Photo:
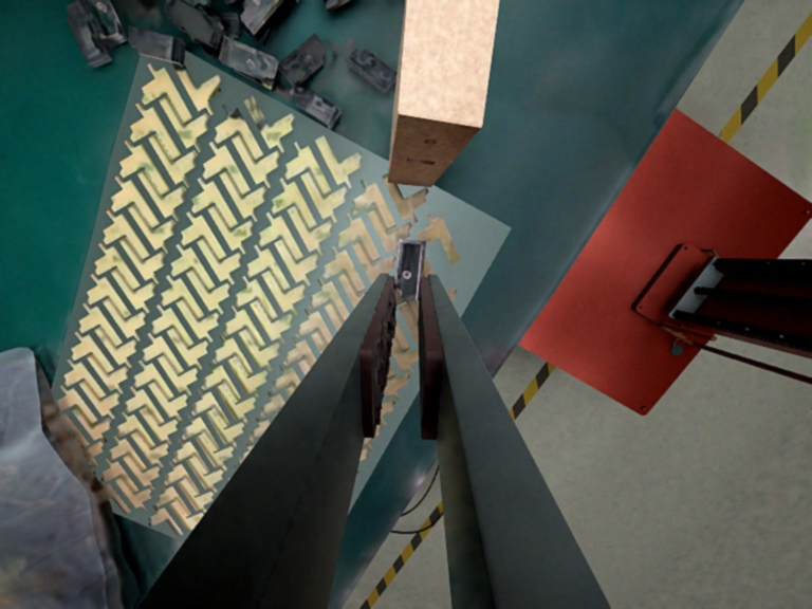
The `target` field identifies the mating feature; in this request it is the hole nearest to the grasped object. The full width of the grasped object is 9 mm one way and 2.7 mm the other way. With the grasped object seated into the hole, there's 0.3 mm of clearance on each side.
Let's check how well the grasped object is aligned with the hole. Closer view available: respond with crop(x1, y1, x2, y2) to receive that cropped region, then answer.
crop(280, 110, 510, 340)
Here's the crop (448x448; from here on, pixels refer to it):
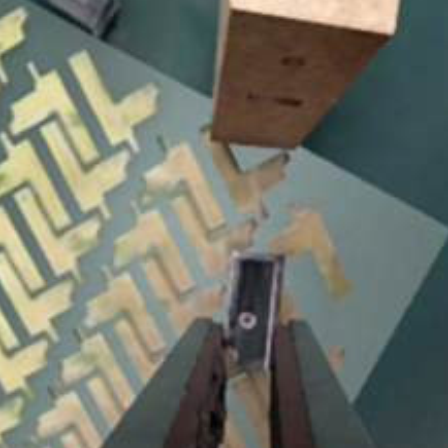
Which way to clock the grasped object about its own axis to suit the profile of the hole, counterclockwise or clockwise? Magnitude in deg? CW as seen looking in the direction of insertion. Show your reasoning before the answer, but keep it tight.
Across its leading end, its midline runs from (235, 250) to (282, 255)
Matched to the hole, that would run from (233, 250) to (284, 255)
So it's rolled about 14° clockwise
=> counterclockwise, 14 deg
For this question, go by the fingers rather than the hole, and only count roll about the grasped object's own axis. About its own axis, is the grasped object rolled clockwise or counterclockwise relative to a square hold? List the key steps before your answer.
Across its leading end, its midline runs from (235, 250) to (282, 255)
Square in the fingers, that would run from (233, 250) to (284, 255)
So it's rolled about 22° clockwise
=> clockwise
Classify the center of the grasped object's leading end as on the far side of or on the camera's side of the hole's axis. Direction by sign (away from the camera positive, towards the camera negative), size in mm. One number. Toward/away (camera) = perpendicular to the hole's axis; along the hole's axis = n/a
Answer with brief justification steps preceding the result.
Leading end at (259, 252), hole at (274, 100)
Gap along the axis ≈ 26.0 mm
Pushed straight in, it lands at (275, 93)
Its miss has a component of 6.5 px towards the camera
Scale that way ≈ 2.11 px/mm
Offset = 6.5 / 2.11 = 3.1 mm
=> -3.1
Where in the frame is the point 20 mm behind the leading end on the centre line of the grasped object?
(249, 364)
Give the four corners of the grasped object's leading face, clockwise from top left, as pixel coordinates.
(232, 250), (237, 249), (285, 255), (279, 255)
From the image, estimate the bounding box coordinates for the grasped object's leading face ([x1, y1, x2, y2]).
[232, 249, 285, 255]
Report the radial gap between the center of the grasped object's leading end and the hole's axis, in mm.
3.1 mm
